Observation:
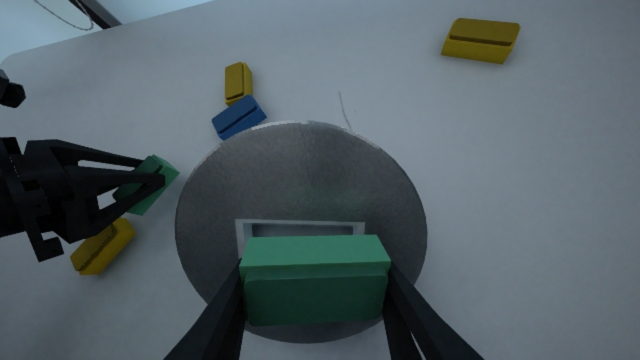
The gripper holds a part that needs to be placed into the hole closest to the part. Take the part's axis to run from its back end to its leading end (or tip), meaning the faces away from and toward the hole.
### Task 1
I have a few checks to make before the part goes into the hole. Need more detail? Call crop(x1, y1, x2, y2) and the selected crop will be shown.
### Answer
crop(180, 80, 450, 350)
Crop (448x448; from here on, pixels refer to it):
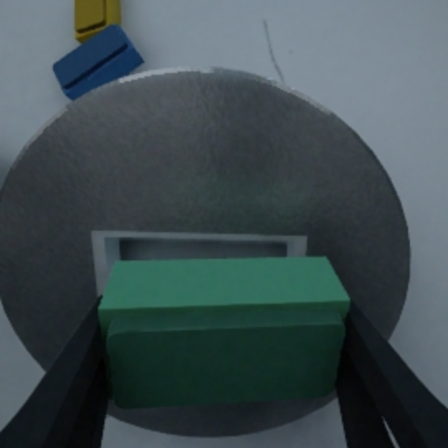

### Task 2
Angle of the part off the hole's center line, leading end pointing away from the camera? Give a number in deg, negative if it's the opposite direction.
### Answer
-4.3

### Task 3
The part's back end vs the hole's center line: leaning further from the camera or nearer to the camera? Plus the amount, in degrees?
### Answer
4.3° further

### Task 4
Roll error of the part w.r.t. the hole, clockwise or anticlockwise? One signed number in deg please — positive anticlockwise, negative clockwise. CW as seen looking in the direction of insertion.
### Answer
-1.0

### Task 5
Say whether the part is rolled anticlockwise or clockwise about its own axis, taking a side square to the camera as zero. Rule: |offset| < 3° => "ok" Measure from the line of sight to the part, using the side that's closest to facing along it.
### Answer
clockwise

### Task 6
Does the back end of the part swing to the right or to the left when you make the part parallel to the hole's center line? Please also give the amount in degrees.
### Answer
7.0° left

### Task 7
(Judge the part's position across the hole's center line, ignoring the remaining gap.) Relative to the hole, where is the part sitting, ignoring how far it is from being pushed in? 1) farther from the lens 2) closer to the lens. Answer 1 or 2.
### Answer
2

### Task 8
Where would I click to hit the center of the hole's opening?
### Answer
(199, 282)

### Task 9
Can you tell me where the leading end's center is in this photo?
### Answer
(222, 300)

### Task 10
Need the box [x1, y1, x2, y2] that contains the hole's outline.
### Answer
[103, 236, 294, 326]

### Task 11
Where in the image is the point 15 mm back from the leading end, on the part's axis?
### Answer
(225, 339)

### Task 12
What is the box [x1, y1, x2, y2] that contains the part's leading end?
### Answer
[114, 256, 326, 342]

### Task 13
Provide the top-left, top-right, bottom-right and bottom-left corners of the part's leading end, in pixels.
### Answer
(114, 260), (326, 256), (314, 334), (122, 342)

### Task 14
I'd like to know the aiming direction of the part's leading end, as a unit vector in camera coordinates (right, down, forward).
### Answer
[-0.09, -0.36, 0.93]

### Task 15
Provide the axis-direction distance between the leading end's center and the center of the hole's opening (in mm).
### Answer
18

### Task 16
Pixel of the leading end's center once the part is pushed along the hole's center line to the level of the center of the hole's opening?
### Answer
(224, 268)

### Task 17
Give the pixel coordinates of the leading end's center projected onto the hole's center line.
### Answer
(192, 316)
